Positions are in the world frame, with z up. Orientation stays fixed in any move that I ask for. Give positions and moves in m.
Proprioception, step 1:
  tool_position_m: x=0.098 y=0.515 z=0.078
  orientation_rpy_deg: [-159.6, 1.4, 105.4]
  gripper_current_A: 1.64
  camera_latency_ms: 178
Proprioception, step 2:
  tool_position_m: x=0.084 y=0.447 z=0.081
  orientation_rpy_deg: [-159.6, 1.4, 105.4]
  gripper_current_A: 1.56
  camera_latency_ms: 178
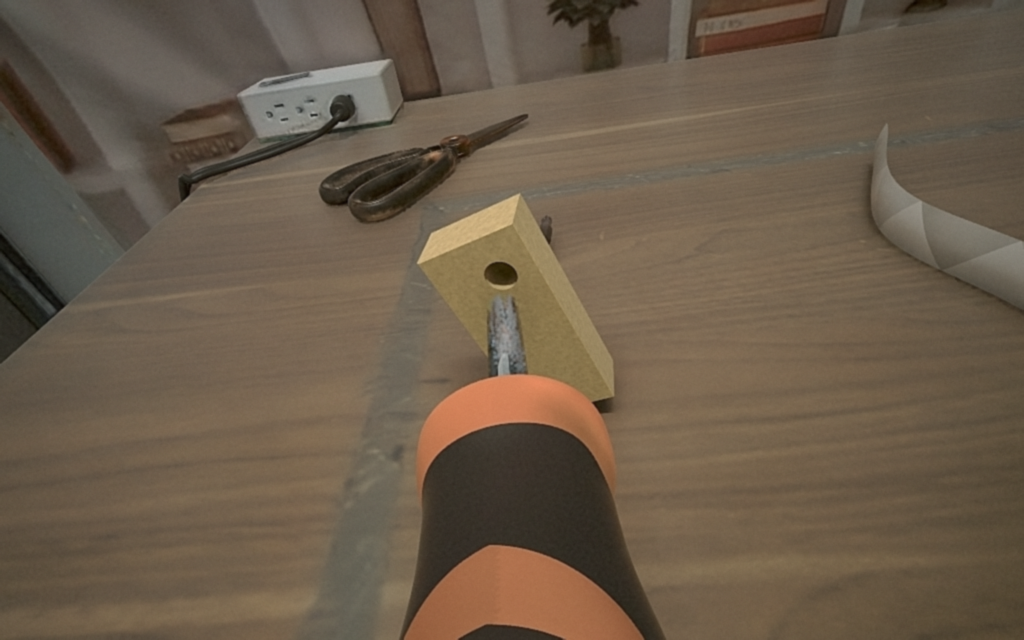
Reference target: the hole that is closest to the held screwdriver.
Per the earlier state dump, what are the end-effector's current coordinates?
x=0.084 y=0.447 z=0.081

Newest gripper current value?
1.56 A

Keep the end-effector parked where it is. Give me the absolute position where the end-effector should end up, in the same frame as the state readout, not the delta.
x=0.084 y=0.447 z=0.081

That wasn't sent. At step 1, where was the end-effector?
x=0.098 y=0.515 z=0.078
